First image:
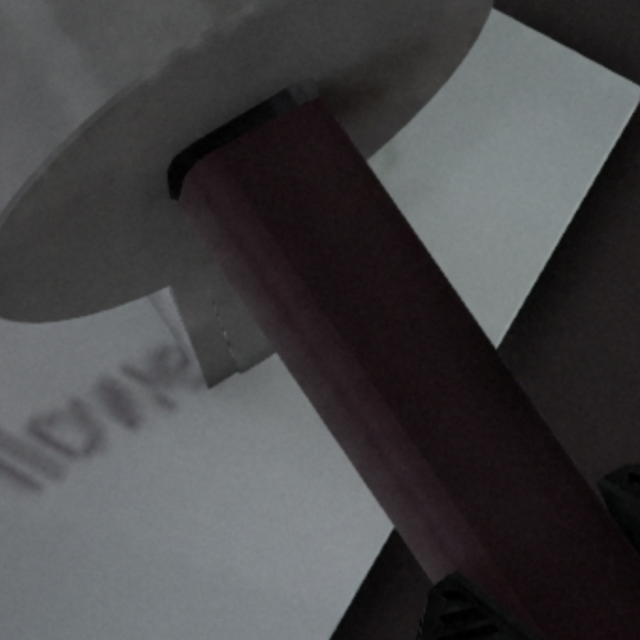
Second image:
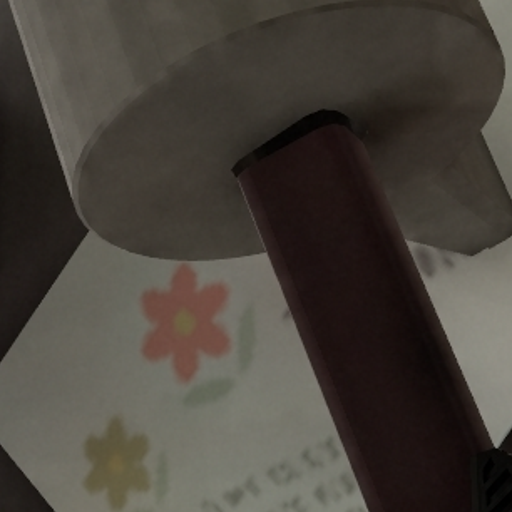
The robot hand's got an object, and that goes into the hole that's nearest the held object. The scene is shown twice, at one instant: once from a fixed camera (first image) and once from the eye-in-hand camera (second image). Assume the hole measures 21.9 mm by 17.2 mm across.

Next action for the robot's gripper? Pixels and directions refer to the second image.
Roll the object 9.2° anticlockwise, as seen from its tail end. Then push it straight in.

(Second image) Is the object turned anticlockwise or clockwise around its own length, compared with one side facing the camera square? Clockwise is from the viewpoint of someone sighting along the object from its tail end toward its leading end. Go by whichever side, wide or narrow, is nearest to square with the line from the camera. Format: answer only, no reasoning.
Anticlockwise
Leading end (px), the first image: (251, 153)
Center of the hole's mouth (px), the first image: (243, 139)
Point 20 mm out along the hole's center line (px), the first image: (330, 267)
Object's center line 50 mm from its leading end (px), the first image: (474, 479)
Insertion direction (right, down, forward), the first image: [-0.56, -0.79, 0.24]
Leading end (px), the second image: (301, 162)
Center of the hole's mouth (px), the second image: (300, 151)
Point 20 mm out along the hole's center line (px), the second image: (340, 252)
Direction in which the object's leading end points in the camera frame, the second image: [-0.38, -0.89, 0.25]
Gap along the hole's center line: 2.3 mm
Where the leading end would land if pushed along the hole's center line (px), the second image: (297, 151)
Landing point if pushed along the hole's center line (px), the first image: (241, 139)
